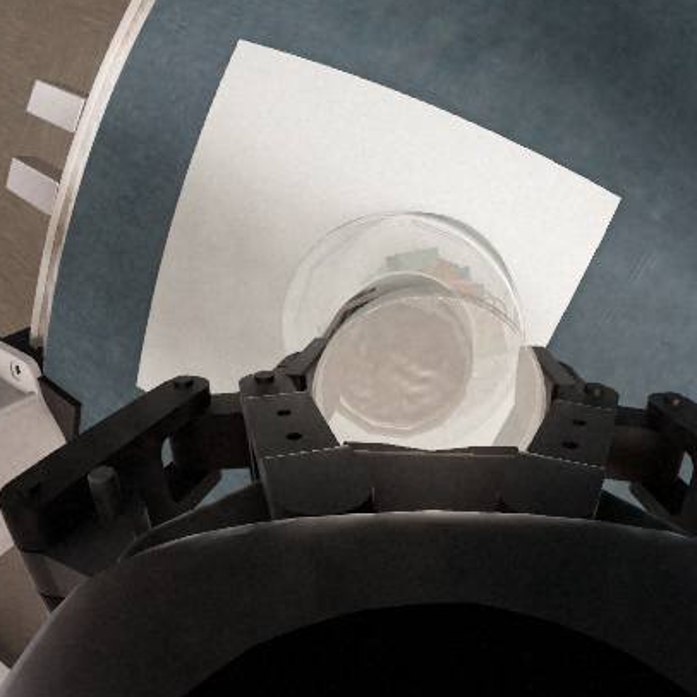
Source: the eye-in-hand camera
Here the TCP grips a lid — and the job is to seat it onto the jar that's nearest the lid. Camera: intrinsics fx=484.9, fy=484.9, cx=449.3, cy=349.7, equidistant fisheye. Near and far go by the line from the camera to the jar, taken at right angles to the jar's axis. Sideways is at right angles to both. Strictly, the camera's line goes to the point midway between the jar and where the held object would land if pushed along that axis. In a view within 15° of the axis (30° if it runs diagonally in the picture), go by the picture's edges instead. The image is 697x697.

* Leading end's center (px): (428, 398)
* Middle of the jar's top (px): (391, 369)
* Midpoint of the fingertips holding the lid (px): (428, 374)
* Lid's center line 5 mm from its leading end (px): (428, 405)
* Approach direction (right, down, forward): [0.05, -0.30, 0.95]
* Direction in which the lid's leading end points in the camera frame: [-0.04, -0.29, 0.96]
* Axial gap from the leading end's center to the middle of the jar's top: 34 mm
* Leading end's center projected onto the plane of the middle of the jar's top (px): (438, 357)
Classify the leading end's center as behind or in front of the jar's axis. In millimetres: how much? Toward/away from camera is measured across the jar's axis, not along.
In front, 9 mm
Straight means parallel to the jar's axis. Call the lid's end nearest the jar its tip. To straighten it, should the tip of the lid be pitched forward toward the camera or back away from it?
The tip should be pitched forward toward the camera.
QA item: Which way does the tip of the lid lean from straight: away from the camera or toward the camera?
The tip leans 2° away from the camera.
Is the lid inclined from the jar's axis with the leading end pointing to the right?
No
